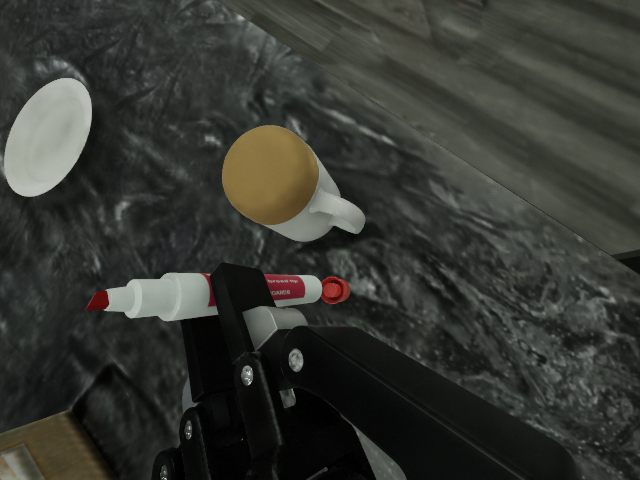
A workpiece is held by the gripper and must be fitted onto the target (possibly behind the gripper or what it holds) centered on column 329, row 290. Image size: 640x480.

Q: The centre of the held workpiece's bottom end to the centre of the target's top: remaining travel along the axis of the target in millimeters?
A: Unclear from this far: probably 11 to 31 mm. A closer look would help.

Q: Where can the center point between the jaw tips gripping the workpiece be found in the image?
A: (220, 291)

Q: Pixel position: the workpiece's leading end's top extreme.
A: (311, 275)

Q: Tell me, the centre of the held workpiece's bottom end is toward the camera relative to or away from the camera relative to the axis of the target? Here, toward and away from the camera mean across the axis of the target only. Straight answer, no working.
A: Away

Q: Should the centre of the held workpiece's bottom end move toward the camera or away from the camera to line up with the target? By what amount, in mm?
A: Toward, 8.4 mm

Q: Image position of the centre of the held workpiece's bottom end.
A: (311, 288)

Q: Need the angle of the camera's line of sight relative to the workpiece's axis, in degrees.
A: 34 deg

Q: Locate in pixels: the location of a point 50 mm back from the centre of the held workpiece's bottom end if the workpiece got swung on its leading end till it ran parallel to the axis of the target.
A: (275, 287)

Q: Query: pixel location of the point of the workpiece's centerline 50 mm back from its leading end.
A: (254, 292)

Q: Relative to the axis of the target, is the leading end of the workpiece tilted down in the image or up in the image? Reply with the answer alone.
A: Up

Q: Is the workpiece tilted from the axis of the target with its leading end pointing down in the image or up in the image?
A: Up

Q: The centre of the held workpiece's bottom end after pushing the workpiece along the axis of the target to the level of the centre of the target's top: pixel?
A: (318, 289)

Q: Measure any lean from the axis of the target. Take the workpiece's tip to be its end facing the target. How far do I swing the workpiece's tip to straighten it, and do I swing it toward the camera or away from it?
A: 14°, away from the camera

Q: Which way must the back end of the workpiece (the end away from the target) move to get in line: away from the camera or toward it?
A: Toward it
